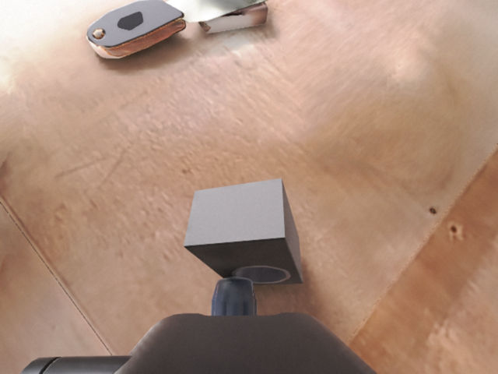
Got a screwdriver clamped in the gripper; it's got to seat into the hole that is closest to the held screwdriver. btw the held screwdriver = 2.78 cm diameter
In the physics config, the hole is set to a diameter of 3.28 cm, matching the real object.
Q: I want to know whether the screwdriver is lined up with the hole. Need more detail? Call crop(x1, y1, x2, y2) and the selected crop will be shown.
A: crop(150, 170, 350, 370)
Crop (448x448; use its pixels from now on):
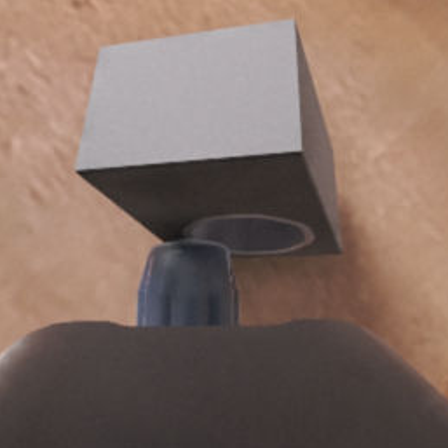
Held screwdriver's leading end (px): (189, 237)
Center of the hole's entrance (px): (248, 236)
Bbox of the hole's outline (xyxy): [191, 217, 306, 251]
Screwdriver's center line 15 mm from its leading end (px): (188, 295)
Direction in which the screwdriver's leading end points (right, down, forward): [0.00, -0.94, 0.35]
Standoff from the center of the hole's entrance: 2.0 mm
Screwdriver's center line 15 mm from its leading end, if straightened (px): (185, 294)
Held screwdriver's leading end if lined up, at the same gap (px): (248, 243)
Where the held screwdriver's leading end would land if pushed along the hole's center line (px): (189, 230)
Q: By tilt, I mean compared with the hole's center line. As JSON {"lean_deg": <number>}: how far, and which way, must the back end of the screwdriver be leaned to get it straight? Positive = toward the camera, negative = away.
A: {"lean_deg": 16}
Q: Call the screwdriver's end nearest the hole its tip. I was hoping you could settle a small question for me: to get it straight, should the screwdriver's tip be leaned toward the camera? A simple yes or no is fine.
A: No
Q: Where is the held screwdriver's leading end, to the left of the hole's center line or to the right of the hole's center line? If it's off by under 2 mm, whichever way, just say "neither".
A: Left
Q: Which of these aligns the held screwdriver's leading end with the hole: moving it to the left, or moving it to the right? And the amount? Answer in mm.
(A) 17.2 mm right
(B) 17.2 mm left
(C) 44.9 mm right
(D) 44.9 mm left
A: A
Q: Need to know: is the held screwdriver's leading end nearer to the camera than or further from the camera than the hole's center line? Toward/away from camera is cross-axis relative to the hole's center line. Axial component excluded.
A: Nearer
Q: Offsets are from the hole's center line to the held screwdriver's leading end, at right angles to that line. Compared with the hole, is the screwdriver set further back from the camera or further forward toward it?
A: Further forward
